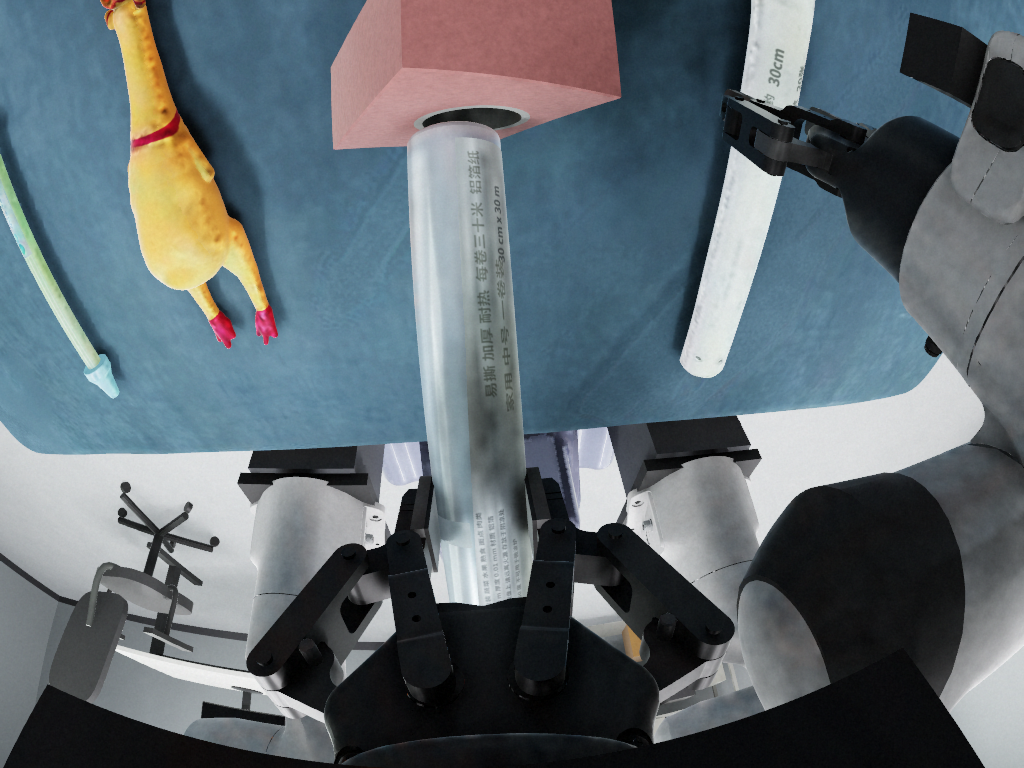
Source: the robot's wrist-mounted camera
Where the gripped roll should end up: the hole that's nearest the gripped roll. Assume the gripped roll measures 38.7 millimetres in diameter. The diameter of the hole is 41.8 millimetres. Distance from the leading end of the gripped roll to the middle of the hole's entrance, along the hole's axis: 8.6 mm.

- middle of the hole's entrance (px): (472, 120)
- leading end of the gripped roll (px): (453, 139)
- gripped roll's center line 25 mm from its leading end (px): (456, 194)
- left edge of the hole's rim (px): (422, 124)
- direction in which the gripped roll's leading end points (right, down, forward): [-0.08, -0.99, -0.10]
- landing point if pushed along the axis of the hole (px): (452, 120)

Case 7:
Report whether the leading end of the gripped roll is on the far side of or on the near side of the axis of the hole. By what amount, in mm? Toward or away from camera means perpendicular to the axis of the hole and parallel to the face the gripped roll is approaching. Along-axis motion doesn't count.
4.0 mm to the near side

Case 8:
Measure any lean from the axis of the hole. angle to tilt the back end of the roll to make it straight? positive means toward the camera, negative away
-13°
